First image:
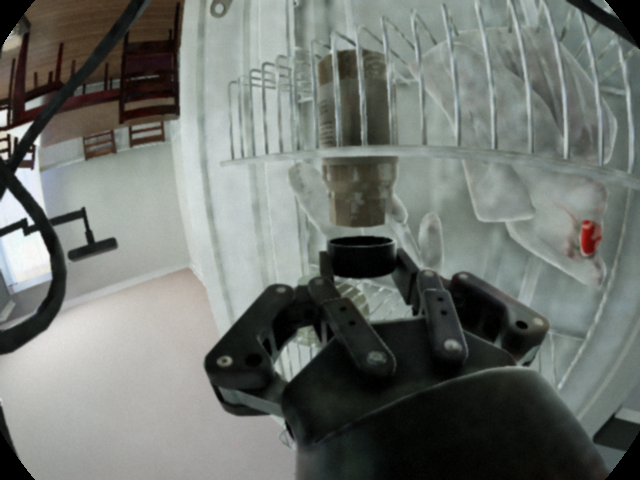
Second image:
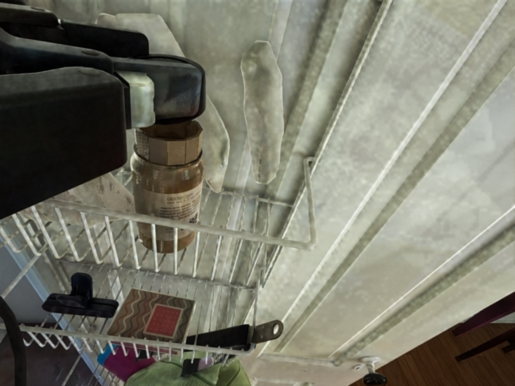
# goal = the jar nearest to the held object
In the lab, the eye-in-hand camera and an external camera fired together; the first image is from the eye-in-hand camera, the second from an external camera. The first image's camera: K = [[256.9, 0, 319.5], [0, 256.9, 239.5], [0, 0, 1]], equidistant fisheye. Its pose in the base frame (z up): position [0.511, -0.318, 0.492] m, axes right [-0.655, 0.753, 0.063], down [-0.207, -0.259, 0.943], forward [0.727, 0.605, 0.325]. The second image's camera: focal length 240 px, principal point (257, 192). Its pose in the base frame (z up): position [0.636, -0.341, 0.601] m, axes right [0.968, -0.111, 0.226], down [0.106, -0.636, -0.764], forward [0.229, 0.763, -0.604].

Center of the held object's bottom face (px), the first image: (361, 240)
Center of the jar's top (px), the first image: (360, 219)
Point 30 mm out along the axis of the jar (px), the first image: (361, 262)
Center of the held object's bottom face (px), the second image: (165, 103)
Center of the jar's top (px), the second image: (169, 125)
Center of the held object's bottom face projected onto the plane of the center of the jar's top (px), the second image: (165, 126)
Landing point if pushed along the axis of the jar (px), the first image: (361, 220)
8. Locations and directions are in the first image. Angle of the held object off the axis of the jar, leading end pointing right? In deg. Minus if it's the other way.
0
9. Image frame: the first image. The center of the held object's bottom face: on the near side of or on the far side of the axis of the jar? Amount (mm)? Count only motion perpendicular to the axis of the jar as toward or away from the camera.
Near side, 3 mm
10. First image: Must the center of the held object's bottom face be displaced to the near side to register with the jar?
No
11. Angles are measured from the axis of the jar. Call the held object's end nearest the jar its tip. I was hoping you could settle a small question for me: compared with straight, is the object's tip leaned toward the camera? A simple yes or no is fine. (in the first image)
No
